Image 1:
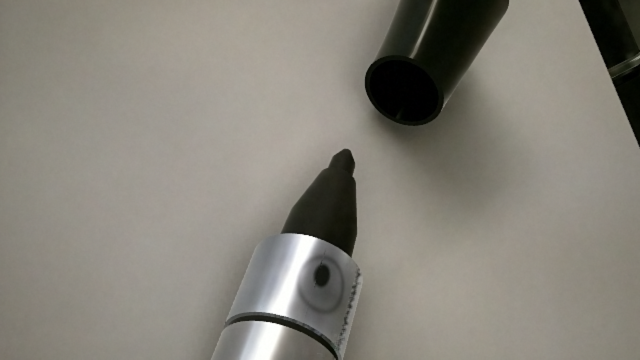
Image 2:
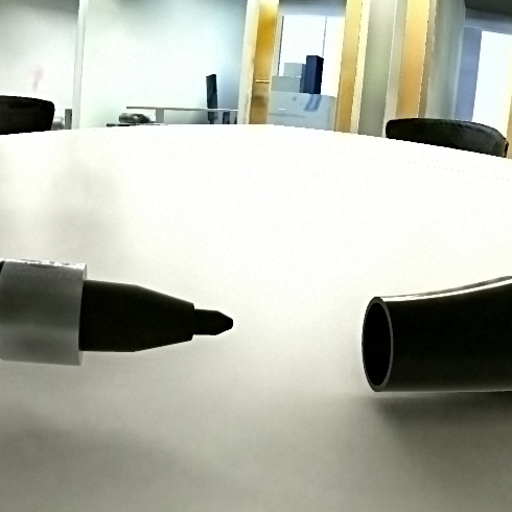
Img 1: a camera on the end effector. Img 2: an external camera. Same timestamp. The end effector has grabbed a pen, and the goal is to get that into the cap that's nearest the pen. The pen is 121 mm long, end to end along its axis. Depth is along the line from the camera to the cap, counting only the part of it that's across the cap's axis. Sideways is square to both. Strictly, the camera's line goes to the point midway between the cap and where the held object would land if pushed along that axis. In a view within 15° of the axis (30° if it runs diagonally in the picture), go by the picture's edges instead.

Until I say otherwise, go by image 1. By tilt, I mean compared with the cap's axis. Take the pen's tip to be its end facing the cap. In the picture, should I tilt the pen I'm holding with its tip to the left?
No

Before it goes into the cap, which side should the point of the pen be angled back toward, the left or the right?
It should be angled back toward the right.

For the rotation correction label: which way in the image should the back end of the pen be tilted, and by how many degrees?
Left, 11°

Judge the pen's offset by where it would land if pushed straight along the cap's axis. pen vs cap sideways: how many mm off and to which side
2.6 mm, left

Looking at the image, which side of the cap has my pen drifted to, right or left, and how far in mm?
Left, 2.6 mm

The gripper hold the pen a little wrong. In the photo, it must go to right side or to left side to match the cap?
Right side

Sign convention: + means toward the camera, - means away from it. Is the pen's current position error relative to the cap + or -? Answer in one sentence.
The error is +.
